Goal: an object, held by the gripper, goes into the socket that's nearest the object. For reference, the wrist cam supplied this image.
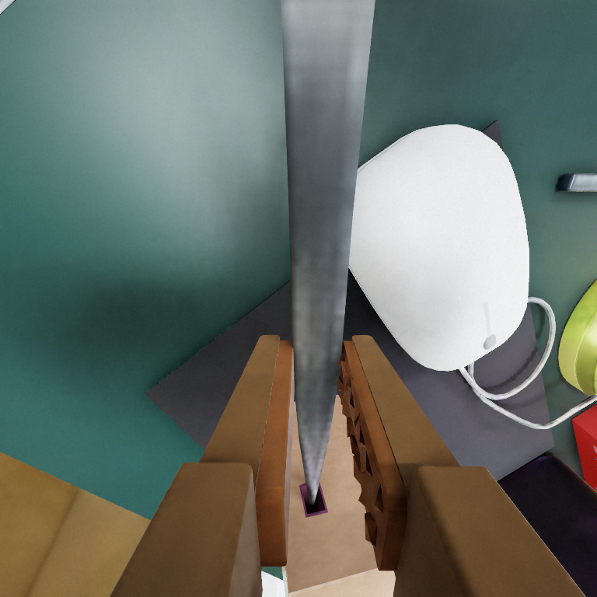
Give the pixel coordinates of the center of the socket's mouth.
(312, 497)

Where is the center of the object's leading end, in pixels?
(311, 492)

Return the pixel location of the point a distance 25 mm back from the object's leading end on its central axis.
(312, 455)

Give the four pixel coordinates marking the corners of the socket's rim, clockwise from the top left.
(301, 486), (318, 482), (325, 509), (307, 514)

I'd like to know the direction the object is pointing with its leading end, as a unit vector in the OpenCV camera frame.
[0.01, 0.83, 0.56]

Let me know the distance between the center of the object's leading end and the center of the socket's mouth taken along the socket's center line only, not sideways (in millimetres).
1.8

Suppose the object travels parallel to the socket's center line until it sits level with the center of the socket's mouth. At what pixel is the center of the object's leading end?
(311, 496)

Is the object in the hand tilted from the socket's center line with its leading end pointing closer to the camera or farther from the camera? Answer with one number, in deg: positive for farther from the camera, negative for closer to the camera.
10

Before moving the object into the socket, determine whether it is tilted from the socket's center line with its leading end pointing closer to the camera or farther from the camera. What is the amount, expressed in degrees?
10 degrees farther

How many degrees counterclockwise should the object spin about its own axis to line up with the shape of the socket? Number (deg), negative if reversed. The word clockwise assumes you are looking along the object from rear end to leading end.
13

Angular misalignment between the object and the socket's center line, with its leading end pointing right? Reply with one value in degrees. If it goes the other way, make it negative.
-1

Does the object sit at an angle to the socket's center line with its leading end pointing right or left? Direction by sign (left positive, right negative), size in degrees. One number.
1
